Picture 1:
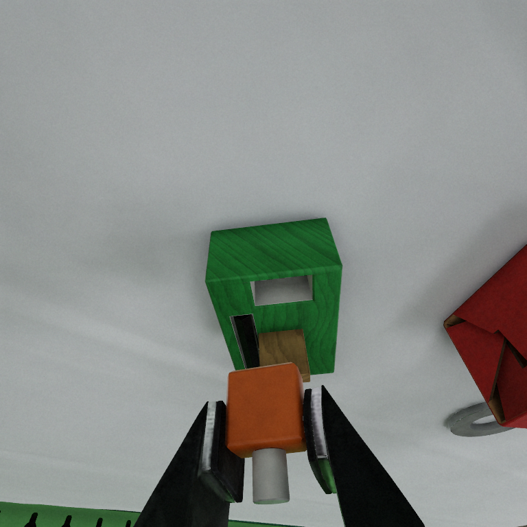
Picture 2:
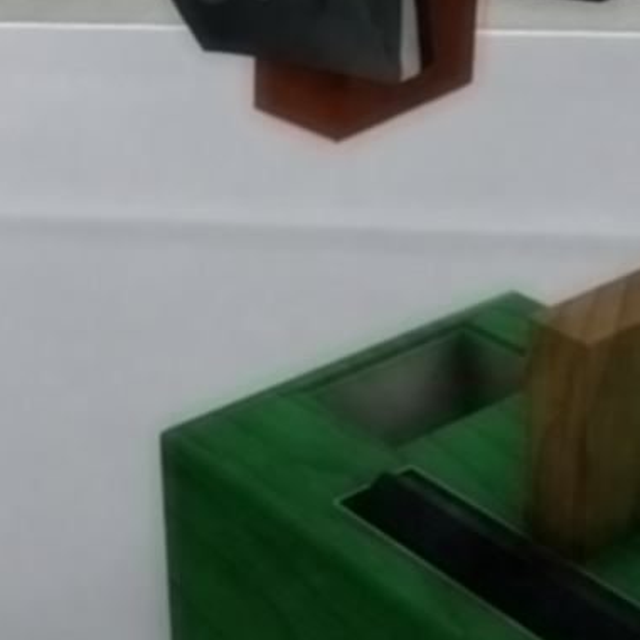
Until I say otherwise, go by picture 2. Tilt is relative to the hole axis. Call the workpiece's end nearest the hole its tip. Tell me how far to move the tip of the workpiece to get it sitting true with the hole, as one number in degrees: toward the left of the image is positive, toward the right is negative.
-3°

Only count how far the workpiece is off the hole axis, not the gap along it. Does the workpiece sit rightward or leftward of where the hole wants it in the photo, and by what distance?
Leftward, 7.4 mm

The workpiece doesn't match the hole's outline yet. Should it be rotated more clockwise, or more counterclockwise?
It should be rotated more clockwise.

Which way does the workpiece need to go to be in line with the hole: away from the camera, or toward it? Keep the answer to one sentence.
It needs to go away from the camera.

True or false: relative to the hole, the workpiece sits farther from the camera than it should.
False

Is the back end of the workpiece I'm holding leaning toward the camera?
Yes.

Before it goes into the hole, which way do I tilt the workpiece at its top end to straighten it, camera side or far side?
Far side

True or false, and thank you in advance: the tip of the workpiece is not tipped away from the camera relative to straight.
False
